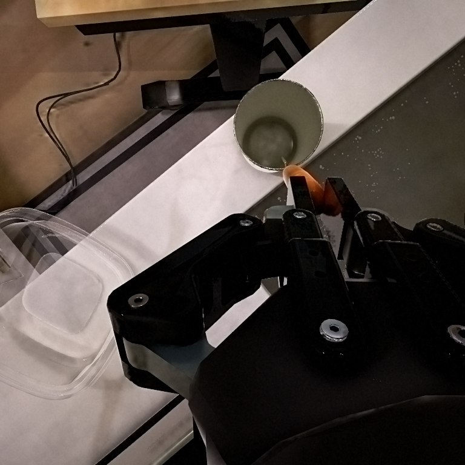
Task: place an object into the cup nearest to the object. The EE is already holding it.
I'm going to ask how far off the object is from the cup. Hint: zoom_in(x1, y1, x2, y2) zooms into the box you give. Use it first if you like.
zoom_in(180, 20, 440, 280)
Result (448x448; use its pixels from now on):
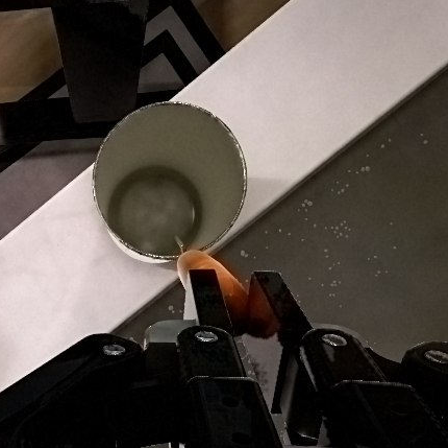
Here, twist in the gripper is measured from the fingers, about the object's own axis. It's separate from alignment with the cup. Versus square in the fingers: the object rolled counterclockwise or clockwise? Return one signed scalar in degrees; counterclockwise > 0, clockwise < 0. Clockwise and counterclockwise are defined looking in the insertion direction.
28
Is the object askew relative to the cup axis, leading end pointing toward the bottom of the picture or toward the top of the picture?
up
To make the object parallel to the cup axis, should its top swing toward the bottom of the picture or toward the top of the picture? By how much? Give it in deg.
up, 14 deg
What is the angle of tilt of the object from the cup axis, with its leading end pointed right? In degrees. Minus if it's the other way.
-1
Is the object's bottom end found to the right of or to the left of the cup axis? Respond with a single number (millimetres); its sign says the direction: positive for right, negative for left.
6
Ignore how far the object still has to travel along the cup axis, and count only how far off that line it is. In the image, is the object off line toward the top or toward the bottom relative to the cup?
Toward the bottom
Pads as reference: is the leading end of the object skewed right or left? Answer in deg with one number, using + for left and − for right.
1
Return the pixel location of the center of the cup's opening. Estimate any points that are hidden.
[169, 181]
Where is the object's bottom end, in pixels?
[183, 252]
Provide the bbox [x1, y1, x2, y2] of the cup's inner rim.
[96, 104, 243, 256]
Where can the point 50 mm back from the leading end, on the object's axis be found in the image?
[200, 274]
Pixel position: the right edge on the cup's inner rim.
[244, 180]
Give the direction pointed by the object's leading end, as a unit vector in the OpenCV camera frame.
[0.02, -0.33, 0.94]
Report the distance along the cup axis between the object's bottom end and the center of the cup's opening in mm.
Unclear from nearly end-on: about 0 to 25 mm. A side view would settle it.
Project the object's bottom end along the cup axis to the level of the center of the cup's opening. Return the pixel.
[182, 252]
